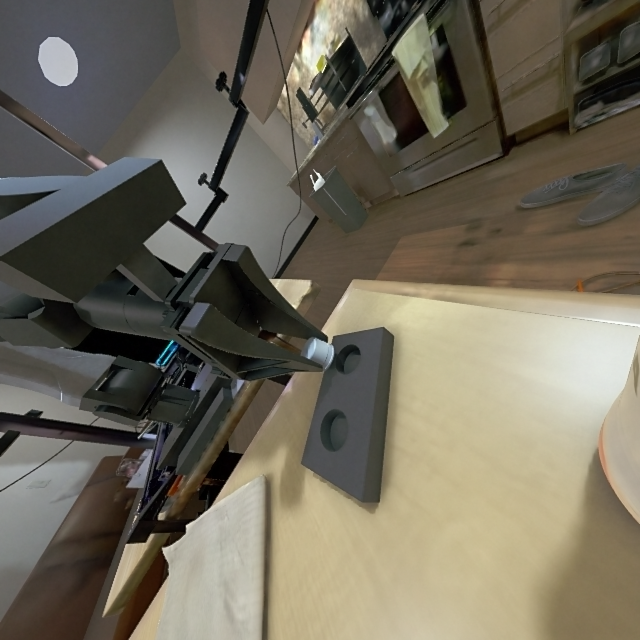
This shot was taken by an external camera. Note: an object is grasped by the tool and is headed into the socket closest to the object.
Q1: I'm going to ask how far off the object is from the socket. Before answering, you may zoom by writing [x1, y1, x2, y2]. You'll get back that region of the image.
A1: [270, 310, 370, 410]
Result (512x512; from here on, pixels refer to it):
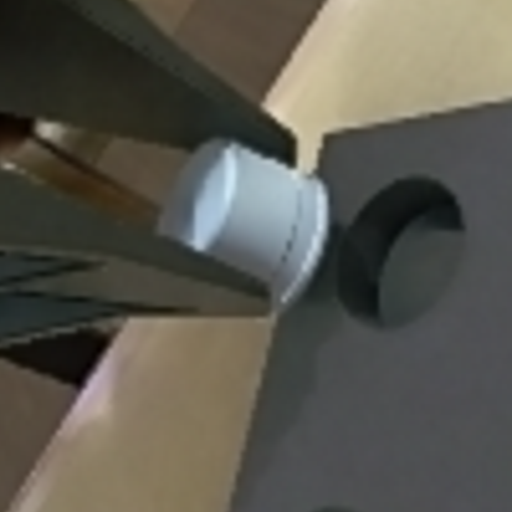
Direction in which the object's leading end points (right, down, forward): [0.82, 0.42, 0.37]
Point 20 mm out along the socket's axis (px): [331, 210]
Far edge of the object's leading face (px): [256, 226]
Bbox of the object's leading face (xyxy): [242, 175, 329, 319]
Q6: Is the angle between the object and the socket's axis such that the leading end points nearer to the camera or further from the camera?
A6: Nearer
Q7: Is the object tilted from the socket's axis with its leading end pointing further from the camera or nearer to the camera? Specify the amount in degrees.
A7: Nearer, 9 degrees
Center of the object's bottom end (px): [284, 245]
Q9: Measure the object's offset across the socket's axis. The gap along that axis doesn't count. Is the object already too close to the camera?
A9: No
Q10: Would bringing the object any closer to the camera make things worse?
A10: No
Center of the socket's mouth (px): [397, 250]
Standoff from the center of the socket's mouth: 10.8 mm
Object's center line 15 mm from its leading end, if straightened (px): [233, 217]
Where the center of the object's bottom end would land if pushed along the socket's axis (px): [318, 264]
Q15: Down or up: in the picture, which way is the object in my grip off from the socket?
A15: down
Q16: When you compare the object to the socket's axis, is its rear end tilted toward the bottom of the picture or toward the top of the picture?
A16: Down
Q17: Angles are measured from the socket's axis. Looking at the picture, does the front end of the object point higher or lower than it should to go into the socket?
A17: higher
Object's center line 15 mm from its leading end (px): [224, 220]
